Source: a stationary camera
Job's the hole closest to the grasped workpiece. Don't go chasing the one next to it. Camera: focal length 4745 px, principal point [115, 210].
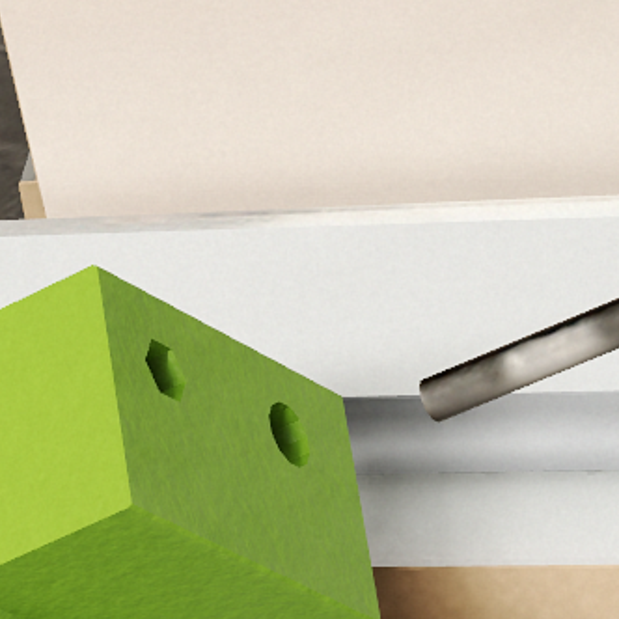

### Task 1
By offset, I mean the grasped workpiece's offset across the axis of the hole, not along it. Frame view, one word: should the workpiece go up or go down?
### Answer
up

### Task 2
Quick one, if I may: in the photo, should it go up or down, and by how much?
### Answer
Up, 4.0 mm

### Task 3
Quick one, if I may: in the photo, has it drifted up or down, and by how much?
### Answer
Down, 4.0 mm

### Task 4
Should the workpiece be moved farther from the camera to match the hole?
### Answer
No

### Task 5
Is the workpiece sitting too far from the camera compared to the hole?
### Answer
Yes
